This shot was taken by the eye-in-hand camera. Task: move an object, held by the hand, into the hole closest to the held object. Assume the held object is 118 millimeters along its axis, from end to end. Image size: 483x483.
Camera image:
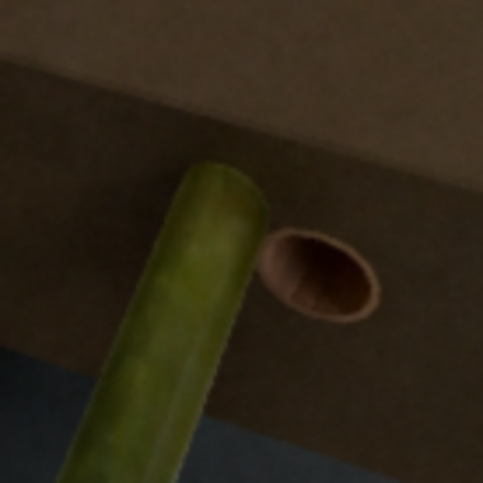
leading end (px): [229, 194]
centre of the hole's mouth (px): [316, 276]
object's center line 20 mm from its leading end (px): [142, 391]
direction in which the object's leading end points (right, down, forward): [0.36, -0.69, 0.63]
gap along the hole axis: 0.5 mm
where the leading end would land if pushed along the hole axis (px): [232, 190]
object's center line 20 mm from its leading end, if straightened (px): [115, 388]
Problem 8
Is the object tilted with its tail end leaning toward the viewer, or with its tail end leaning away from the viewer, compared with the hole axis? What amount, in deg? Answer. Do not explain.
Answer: toward, 3°
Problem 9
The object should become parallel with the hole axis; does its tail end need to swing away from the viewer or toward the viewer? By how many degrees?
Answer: away, 3°
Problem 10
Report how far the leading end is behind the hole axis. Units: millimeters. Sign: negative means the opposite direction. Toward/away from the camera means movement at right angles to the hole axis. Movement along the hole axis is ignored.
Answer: -4.1
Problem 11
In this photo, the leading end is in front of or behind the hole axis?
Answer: in front
